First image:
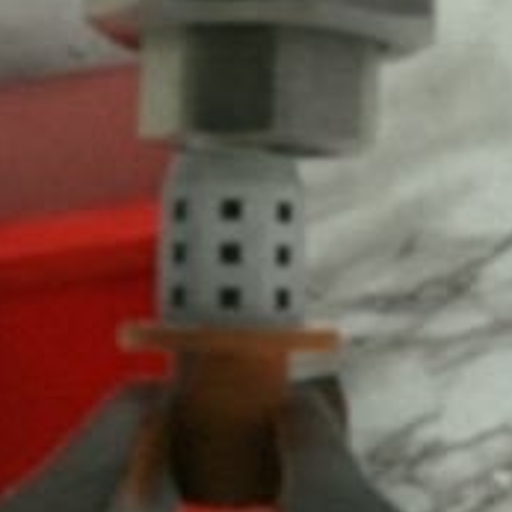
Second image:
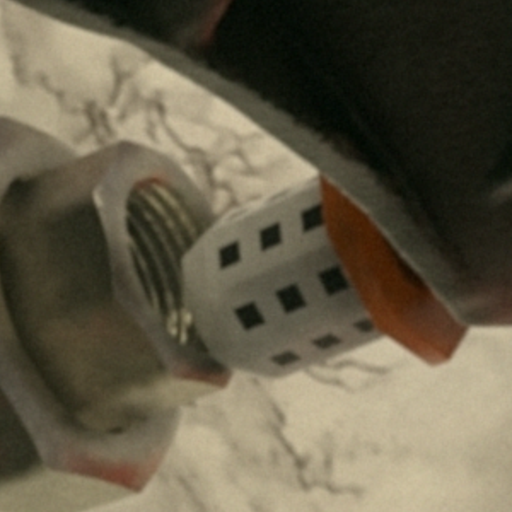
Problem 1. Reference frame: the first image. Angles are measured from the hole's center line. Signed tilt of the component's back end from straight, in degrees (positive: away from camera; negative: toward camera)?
-3°
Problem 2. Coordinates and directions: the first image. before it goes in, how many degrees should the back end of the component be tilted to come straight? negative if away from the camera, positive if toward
-3°
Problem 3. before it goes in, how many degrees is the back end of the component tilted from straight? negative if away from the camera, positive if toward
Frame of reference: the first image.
+3°
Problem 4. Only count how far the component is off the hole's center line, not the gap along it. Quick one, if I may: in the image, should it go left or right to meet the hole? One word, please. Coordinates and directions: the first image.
right
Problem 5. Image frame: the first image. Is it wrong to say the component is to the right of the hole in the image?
Yes
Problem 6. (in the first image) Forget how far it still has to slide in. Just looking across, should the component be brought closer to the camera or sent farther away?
closer
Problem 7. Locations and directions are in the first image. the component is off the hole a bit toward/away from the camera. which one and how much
away, 7 mm
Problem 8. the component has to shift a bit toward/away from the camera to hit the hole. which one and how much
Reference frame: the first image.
toward, 7 mm
